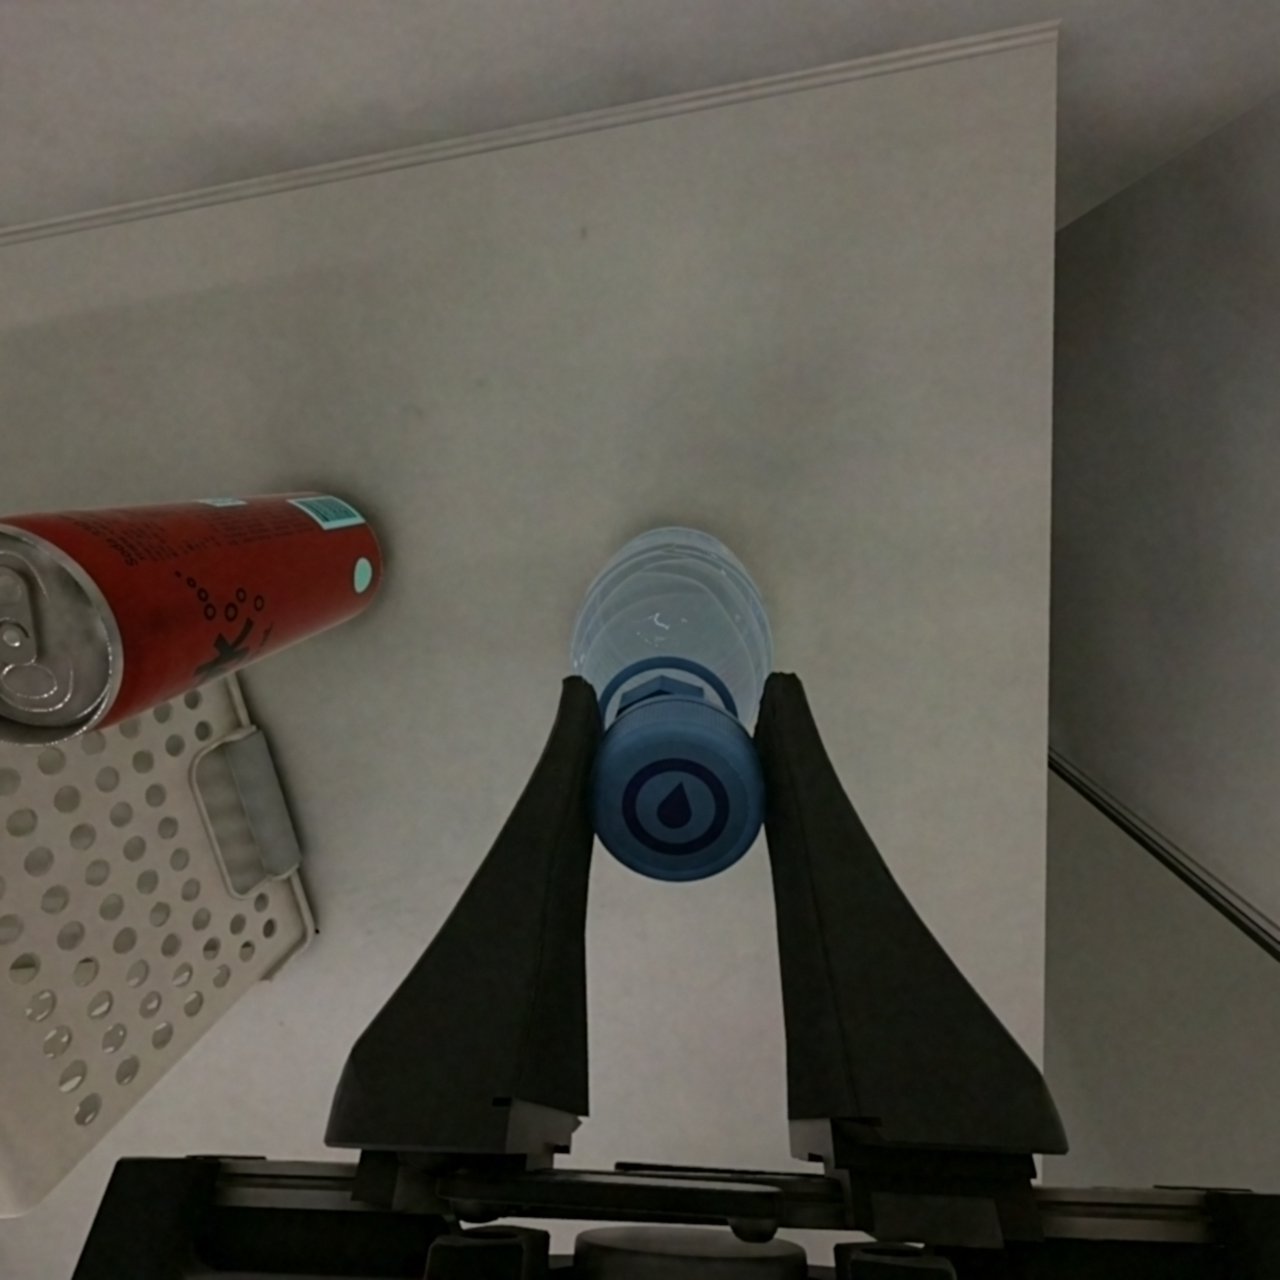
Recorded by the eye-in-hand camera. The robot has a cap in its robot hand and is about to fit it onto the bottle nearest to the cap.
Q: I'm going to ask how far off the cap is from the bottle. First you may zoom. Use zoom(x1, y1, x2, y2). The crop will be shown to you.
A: zoom(520, 600, 780, 860)
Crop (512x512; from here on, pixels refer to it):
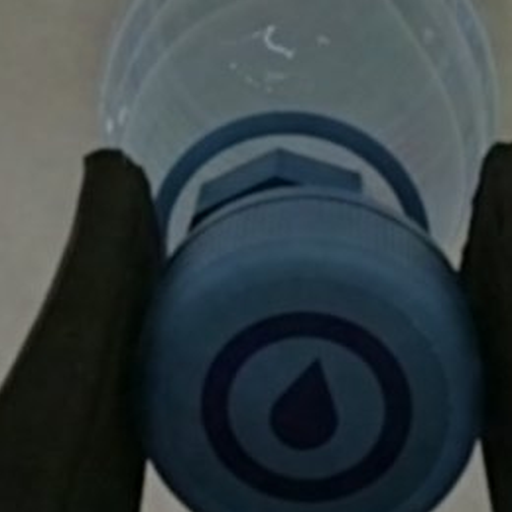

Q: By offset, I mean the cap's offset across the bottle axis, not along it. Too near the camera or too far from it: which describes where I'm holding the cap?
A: Too near the camera.

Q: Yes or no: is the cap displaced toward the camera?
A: Yes

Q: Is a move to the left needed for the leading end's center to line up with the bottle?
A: yes

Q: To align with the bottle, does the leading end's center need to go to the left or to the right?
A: left

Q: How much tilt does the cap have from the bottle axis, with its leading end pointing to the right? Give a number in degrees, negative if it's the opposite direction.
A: 0
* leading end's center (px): (308, 339)
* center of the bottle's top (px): (284, 288)
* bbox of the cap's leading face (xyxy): [146, 184, 474, 485]
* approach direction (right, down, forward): [0.07, -0.25, 0.96]
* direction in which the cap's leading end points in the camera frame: [0.07, -0.25, 0.96]
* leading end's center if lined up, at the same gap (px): (278, 352)
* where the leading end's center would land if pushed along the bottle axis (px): (311, 276)
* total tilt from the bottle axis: 0 degrees
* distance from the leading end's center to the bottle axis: 3 mm
